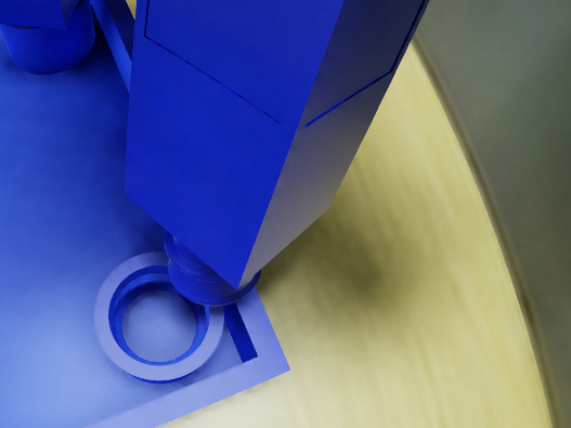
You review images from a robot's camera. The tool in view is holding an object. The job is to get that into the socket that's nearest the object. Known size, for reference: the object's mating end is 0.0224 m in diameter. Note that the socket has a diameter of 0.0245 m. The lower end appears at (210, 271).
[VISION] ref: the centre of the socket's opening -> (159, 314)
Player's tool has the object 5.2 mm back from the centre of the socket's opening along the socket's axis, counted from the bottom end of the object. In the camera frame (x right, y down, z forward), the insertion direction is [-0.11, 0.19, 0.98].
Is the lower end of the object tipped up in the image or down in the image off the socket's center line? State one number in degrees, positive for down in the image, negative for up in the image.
+20
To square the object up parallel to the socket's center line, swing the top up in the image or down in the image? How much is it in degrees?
down, 20°
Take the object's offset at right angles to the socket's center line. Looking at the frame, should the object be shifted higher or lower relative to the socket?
Lower
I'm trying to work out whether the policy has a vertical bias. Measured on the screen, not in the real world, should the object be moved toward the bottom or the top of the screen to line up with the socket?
Bottom
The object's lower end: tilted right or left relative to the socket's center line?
left
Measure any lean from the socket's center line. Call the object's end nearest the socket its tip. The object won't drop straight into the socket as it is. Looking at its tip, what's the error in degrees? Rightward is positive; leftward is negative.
-4°
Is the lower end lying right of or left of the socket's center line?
right
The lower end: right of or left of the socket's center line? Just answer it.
right
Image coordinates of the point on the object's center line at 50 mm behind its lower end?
(257, 103)
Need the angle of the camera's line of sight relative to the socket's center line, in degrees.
9°
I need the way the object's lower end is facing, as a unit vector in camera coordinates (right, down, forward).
[-0.17, 0.50, 0.85]
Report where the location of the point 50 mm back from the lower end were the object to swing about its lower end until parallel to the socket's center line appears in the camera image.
(240, 187)
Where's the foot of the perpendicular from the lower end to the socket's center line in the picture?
(158, 311)
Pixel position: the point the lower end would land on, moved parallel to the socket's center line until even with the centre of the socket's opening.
(208, 276)
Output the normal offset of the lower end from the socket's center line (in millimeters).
15.4 mm
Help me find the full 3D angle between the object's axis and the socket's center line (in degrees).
20°
